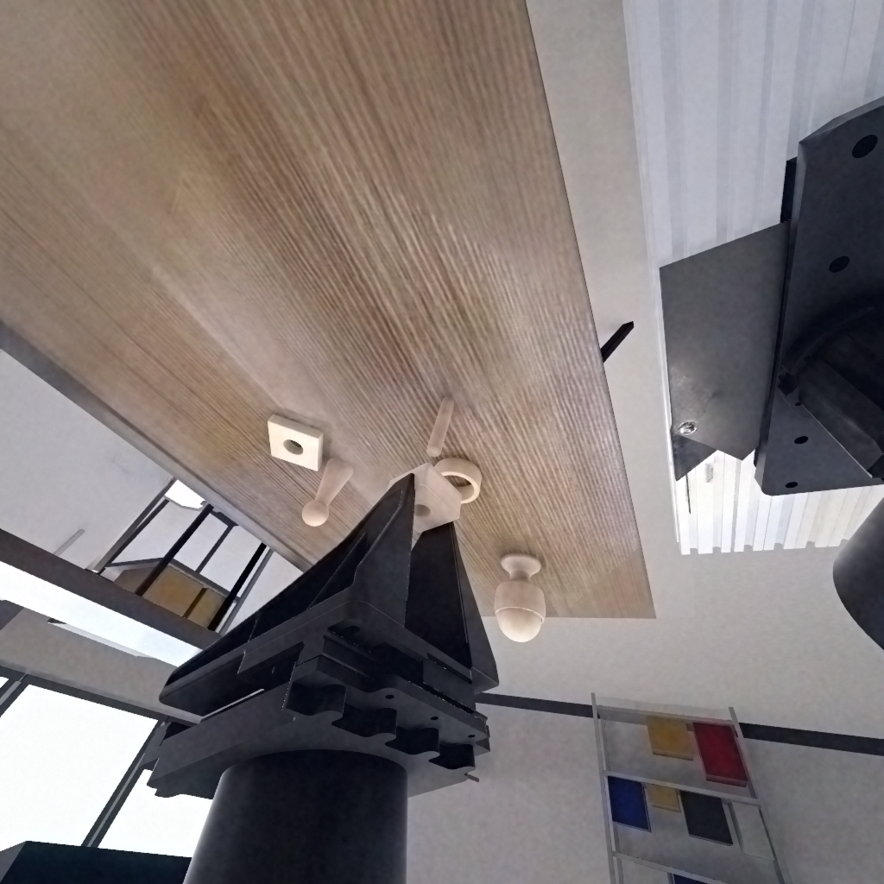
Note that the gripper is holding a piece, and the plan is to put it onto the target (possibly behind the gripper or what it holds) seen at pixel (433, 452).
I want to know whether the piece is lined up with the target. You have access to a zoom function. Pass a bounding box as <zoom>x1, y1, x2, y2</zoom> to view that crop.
<zoom>350, 420, 480, 550</zoom>
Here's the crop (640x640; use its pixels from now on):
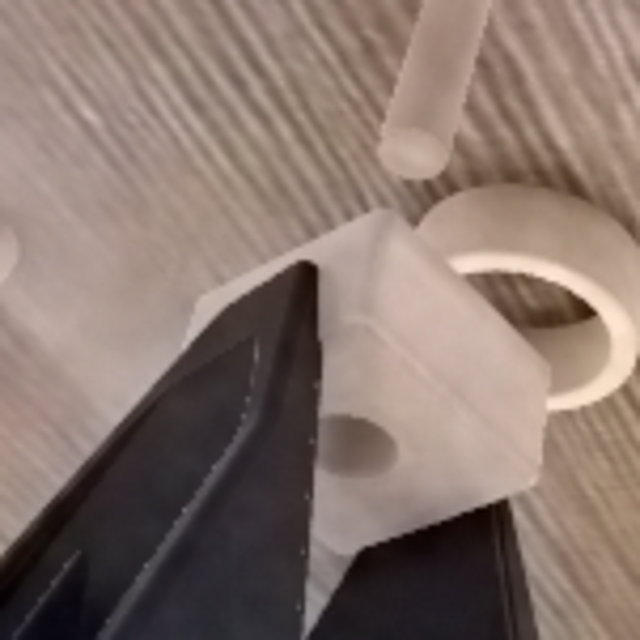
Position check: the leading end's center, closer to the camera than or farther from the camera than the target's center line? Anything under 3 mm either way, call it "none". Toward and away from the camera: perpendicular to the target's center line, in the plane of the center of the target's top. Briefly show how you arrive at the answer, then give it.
Leading end at (376, 334), target at (411, 156)
Gap along the axis ≈ 25.2 mm
Pushed straight on, it lands at (421, 172)
Its miss has a component of 12.8 px farther from the camera
Scale that way ≈ 5.7 px/mm
Offset = 12.8 / 5.7 = 2.2 mm
Answer: none
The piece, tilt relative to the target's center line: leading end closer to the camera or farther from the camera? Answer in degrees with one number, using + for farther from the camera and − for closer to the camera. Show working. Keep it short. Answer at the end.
Leading end at (376, 334)
10 mm back along its center line: (360, 406)
If it were straight, that would be at (355, 407)
The difference has a component of 3.0 px closer to the camera
At about 5.49 px/mm, that's 3.0 / 5.49 = 0.5 mm
Its rear end leans asin(0.5 / 10) = 3° that way, so its leading end points farther from the camera
Answer: +3
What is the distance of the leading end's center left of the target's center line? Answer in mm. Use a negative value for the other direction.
-1.7
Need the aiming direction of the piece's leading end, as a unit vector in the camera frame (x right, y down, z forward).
[0.13, -0.65, 0.75]
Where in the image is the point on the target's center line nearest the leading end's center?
(364, 318)
